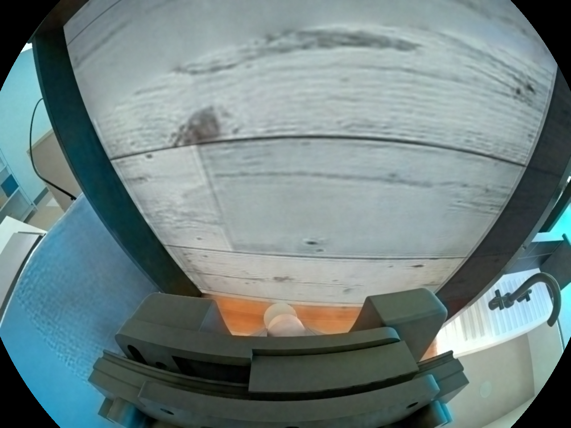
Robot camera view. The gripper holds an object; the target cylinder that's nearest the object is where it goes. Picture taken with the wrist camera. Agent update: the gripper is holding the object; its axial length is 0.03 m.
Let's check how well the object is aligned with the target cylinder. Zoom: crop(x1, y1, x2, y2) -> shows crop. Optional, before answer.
crop(240, 280, 350, 390)
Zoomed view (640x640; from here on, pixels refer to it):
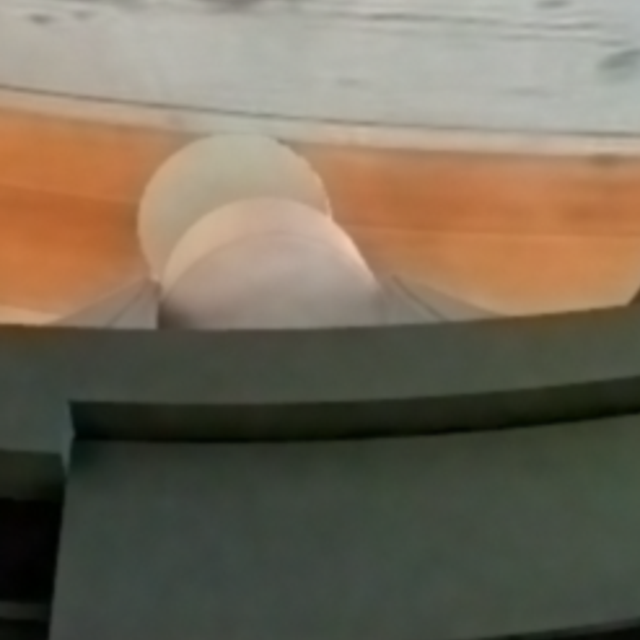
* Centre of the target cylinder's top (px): (232, 218)
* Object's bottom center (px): (265, 294)
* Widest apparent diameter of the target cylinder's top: 193 px
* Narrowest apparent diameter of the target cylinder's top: 177 px
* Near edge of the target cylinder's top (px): (265, 304)
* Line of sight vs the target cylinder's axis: 19°
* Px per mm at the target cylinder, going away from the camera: 6.0
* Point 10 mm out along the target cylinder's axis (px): (225, 198)
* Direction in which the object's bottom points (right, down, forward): [-0.04, 0.31, 0.95]
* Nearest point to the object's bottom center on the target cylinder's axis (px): (225, 199)
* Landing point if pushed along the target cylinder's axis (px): (270, 308)

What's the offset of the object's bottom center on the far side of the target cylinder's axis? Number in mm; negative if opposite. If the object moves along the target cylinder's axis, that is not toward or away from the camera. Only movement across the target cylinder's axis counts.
-15.8

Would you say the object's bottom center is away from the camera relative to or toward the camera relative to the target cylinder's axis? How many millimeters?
15.8 mm toward

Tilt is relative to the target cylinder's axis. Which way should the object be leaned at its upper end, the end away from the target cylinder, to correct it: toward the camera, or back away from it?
Back away from it

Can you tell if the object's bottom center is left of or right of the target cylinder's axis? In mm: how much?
0.5 mm right
